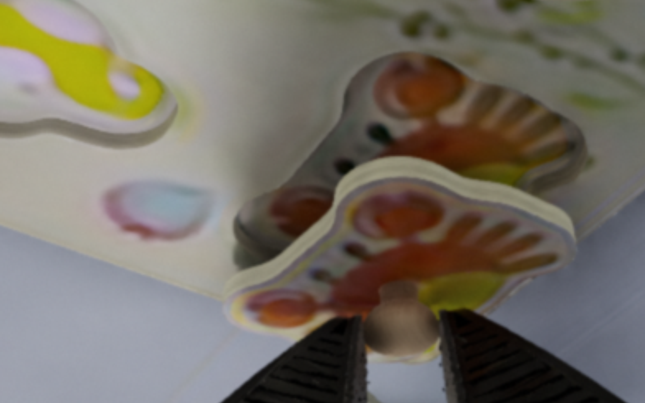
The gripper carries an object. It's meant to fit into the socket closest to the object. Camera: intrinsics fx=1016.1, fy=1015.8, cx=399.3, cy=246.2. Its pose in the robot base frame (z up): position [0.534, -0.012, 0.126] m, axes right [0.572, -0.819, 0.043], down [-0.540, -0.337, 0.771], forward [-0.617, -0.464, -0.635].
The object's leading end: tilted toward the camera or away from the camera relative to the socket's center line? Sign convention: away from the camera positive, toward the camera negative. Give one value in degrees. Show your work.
If it were straight, the object would be seen about 52° from end-on
It's seen about 59° from end-on
Its rear end leans 59 - 52 = 7° away from the camera, so its leading end points toward the camera
Final answer: -7

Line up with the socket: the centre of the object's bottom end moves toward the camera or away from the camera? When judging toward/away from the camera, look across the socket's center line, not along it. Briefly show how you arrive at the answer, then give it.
Leading end at [390, 265], socket at [402, 195]
Gap along the axis ≈ 9.7 mm
Pushed straight in, it lands at [388, 223]
Its miss has a component of 27.1 px away from the camera
Scale that way ≈ 3.72 px/mm
Offset = 27.1 / 3.72 = 7.3 mm
Final answer: toward

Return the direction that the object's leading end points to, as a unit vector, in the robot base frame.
[0.11, 0.08, -0.99]

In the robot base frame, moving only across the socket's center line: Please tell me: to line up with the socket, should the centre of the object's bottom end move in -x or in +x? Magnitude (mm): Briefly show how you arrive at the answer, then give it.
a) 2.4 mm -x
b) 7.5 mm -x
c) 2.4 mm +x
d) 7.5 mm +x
Move right ≈ 2.8 mm, along [0.60, -0.80, 0.00]
Move away from the camera ≈ -7.3 mm, along [-0.80, -0.60, 0.00]
x: 2.8 × 0.6 + -7.3 × -0.8 = 7.5 mm
Final answer: d

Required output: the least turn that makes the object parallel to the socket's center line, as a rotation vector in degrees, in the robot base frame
[-5, 6, 0]

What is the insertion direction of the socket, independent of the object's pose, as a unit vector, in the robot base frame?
[0.00, 0.00, -1.00]

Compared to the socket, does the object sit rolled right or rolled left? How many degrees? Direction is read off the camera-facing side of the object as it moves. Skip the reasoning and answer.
0°
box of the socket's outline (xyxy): [235, 55, 585, 305]
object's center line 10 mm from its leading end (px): [393, 316]
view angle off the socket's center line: 48°
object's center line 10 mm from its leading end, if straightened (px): [392, 312]
